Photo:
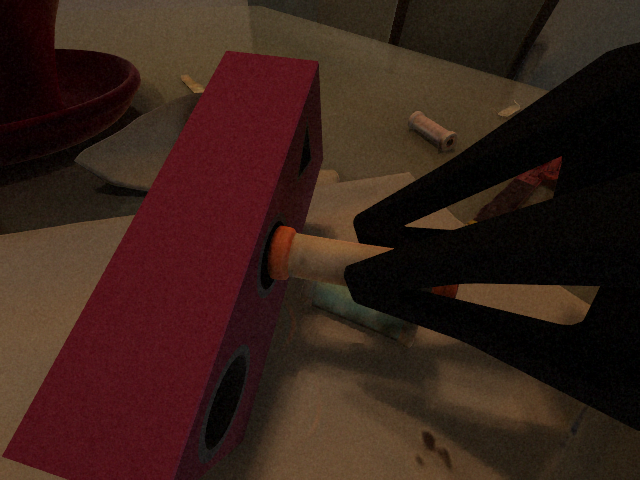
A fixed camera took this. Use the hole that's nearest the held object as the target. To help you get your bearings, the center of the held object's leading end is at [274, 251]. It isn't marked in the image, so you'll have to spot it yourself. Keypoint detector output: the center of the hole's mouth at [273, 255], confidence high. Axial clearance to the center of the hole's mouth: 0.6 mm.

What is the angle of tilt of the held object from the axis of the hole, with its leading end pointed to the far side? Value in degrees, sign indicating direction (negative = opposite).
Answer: 1
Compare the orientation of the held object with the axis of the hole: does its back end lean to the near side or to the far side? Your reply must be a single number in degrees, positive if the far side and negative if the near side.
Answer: -1
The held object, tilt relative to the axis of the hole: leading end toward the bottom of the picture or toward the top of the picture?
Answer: Down
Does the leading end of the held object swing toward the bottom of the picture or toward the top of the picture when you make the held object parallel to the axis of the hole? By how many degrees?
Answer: 2° up
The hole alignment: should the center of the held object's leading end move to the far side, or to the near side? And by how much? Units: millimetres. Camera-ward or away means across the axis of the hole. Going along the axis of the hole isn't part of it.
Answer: 1.6 mm to the far side
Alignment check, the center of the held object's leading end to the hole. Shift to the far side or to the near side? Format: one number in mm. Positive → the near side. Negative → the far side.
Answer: -1.6
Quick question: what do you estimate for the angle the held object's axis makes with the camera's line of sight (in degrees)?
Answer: 74
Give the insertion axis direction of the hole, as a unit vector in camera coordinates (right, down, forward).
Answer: [-0.97, -0.19, 0.13]
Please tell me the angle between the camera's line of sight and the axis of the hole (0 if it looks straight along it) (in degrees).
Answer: 74
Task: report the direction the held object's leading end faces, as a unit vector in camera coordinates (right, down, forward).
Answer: [-0.98, -0.15, 0.13]
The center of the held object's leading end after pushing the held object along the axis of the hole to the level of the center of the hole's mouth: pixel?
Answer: [273, 251]
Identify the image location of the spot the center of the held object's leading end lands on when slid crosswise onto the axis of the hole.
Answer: [275, 255]
